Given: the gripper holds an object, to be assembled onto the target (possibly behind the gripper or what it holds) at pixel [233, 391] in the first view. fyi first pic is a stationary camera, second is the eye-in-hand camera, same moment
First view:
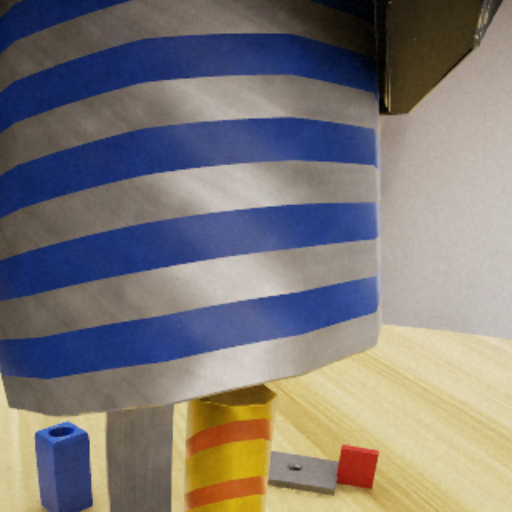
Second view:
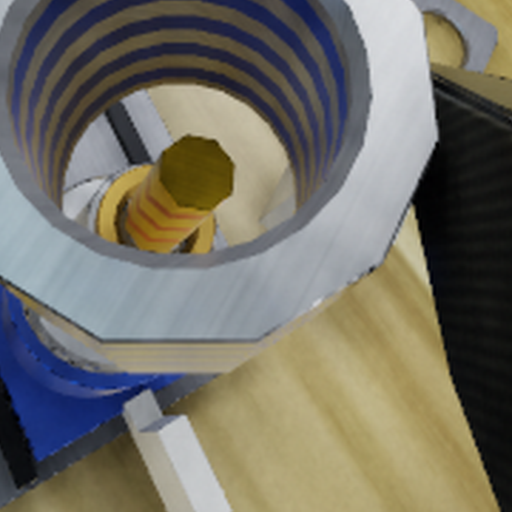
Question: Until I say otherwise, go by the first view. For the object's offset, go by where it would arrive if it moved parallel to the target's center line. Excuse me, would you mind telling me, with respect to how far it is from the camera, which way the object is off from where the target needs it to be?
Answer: Too near the camera

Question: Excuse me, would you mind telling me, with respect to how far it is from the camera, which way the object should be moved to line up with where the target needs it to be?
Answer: Farther from the camera

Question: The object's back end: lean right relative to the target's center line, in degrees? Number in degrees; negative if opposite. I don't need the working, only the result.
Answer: -12.3

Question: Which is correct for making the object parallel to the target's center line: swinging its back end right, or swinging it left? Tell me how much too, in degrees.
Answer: 12.3° right

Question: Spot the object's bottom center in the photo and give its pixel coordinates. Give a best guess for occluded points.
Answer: (194, 348)

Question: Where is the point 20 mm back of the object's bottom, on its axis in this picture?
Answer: (178, 189)

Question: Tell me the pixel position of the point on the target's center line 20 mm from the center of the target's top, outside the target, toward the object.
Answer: (252, 243)

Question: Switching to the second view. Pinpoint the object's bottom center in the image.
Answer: (179, 194)

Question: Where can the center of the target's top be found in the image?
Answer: (198, 172)

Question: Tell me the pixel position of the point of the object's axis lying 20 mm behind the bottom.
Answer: (179, 151)

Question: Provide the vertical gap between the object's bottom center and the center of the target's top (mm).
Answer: 7

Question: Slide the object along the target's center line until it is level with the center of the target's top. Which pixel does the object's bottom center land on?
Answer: (169, 206)

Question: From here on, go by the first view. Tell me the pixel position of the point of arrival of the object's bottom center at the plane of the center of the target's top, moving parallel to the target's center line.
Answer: (190, 398)

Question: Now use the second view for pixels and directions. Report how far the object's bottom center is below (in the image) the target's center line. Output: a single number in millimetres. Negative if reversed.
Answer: 5

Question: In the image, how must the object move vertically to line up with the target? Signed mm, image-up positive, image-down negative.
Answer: +5 mm
